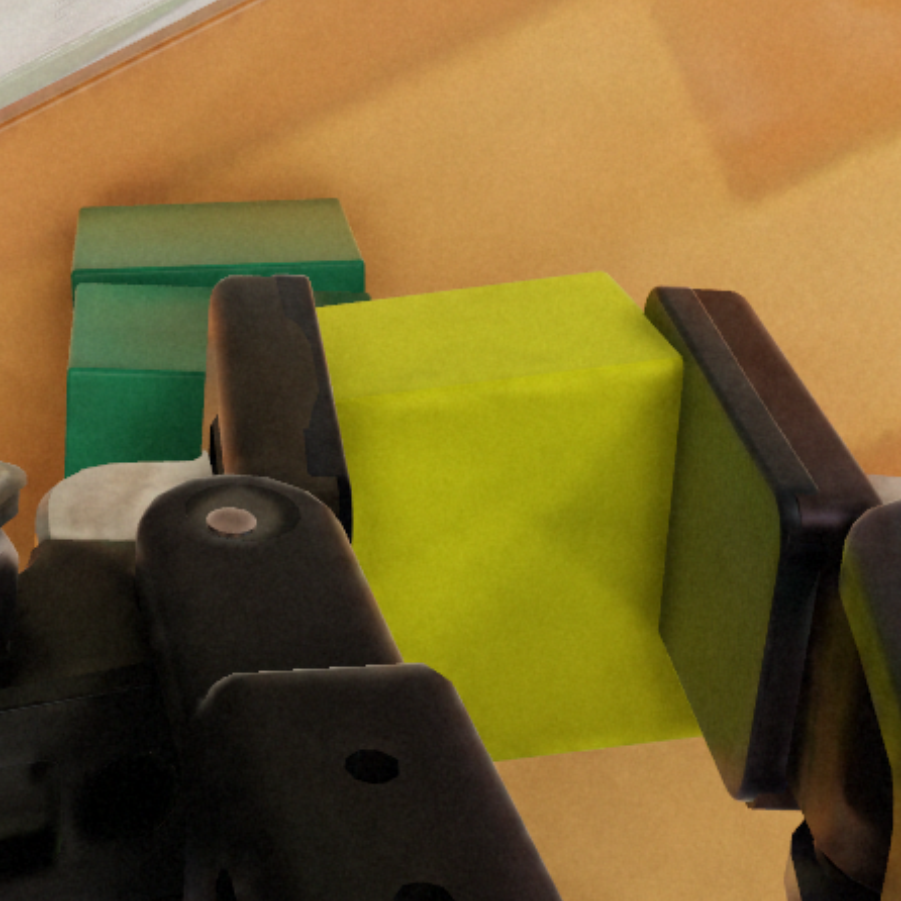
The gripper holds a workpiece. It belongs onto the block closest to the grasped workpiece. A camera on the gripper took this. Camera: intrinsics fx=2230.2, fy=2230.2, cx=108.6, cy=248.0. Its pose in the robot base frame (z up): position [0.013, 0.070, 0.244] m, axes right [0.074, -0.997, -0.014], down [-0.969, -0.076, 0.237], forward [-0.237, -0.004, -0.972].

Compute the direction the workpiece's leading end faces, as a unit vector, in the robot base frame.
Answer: [-0.01, 0.01, -1.00]
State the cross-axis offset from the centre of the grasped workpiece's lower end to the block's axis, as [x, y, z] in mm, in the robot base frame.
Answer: [-11.2, 17.2, 0.0]
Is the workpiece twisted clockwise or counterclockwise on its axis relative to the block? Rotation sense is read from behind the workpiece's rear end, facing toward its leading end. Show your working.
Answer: Across its leading end, its midline runs from (276, 479) to (626, 434)
Matched to the block, that would run from (275, 452) to (626, 462)
So it's rolled about 9° counterclockwise
=> counterclockwise
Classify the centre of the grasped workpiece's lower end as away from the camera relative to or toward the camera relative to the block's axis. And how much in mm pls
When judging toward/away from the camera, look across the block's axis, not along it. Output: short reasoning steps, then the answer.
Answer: Leading end at (450, 457), block at (229, 533)
Gap along the axis ≈ 8.0 mm
Pushed straight on, it lands at (438, 426)
Its miss has a component of 54.9 px toward the camera
Scale that way ≈ 10.83 px/mm
Offset = 54.9 / 10.83 = 5.1 mm
=> toward, 5.1 mm
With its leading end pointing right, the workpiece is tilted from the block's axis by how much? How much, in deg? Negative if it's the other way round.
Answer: -1
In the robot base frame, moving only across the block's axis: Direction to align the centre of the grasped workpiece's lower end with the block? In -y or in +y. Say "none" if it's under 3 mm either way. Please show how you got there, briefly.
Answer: Move right ≈ -19.9 mm, along [0.32, -0.95, 0.00]
Move away from the camera ≈ 5.1 mm, along [-0.95, -0.32, 0.00]
y: -19.9 × -0.95 + 5.1 × -0.32 = 17.3 mm
=> +y
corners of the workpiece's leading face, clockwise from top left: (256, 312), (612, 266), (639, 597), (296, 640)
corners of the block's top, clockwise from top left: (65, 367), (407, 378), (386, 693), (57, 682)
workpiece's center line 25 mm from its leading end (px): (502, 567)
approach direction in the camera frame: [0.01, -0.24, 0.97]
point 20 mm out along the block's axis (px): (238, 624)
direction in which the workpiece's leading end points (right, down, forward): [0.00, -0.23, 0.97]
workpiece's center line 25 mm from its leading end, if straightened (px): (497, 570)
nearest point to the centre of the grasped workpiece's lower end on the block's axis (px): (232, 567)
